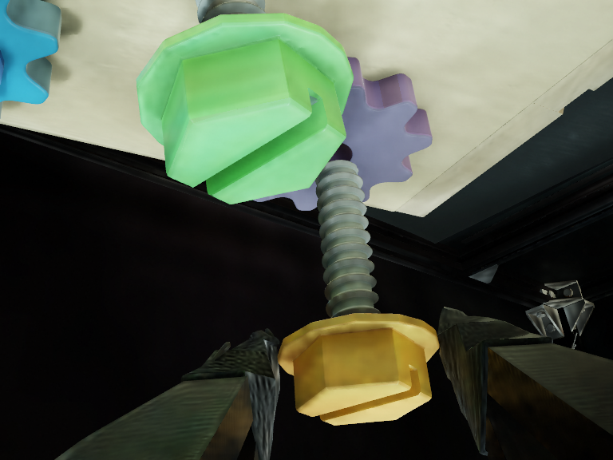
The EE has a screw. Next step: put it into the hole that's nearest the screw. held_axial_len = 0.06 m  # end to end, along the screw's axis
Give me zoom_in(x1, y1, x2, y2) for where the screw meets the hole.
zoom_in(220, 80, 470, 330)
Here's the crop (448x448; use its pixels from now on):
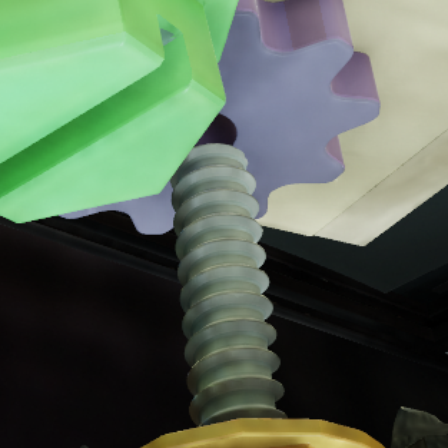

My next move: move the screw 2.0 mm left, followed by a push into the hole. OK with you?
No. Swing the screw's back end 5° farther from the camera, pivoting on its leading end. Then make that move, and push it straight in.

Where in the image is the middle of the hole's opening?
[190, 139]

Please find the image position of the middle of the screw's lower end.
[208, 164]

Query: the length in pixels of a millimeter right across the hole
7.1

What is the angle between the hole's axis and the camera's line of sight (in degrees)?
56°

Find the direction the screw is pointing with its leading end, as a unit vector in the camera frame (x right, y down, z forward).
[-0.06, -0.84, 0.54]

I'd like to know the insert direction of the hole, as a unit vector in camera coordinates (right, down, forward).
[-0.10, -0.88, 0.47]

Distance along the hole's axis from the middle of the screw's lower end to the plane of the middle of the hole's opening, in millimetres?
4.9 mm

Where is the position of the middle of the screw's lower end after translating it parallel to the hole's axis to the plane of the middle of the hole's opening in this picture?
[204, 136]
